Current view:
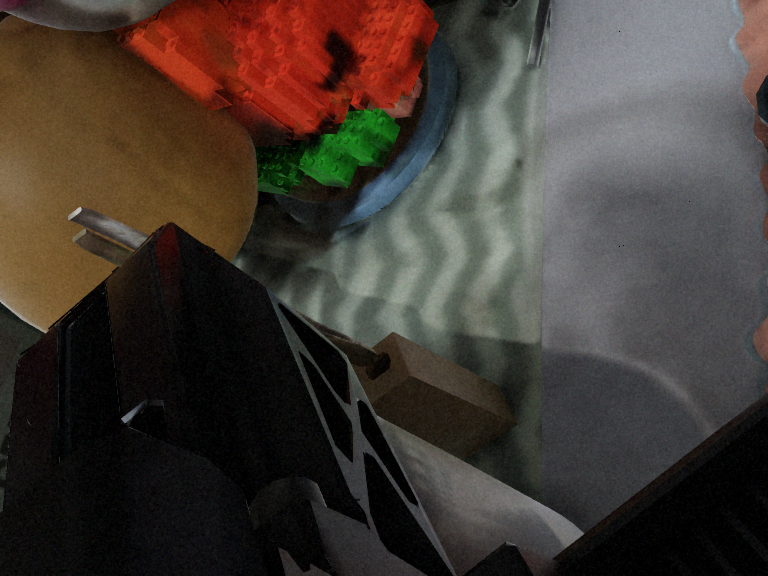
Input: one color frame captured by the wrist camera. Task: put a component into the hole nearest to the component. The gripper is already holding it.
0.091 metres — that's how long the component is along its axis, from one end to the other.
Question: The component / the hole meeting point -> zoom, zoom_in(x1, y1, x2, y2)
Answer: zoom_in(310, 290, 430, 410)
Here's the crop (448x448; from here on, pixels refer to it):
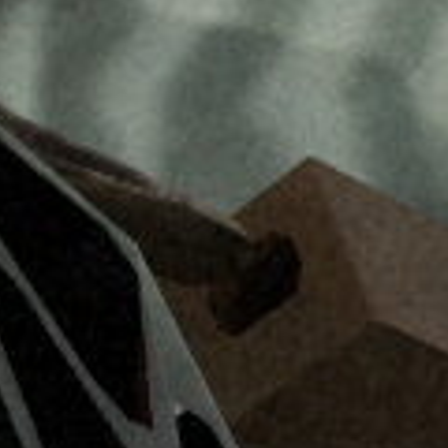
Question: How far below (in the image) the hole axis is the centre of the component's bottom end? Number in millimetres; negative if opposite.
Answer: -0.5
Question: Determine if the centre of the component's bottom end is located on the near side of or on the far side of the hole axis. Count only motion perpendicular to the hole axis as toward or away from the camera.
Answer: far side
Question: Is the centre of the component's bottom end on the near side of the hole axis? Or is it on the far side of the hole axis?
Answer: far side
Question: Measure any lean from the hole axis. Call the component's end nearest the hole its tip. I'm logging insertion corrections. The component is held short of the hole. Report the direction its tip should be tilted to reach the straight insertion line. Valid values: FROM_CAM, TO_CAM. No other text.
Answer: TO_CAM
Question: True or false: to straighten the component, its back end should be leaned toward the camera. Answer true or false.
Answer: false
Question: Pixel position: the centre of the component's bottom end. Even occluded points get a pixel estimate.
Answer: (231, 264)
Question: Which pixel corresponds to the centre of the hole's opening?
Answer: (254, 283)
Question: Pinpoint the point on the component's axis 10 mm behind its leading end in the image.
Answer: (159, 231)
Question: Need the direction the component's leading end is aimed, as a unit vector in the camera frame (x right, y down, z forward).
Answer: [0.44, 0.30, 0.85]
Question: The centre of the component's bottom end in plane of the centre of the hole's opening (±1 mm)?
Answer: yes
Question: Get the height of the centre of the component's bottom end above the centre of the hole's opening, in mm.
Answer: 0.4
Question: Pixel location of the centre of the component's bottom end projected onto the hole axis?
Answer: (250, 281)
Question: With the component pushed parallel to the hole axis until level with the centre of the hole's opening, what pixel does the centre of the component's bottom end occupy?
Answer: (235, 266)
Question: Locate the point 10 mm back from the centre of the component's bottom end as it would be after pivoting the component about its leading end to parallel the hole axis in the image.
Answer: (135, 221)
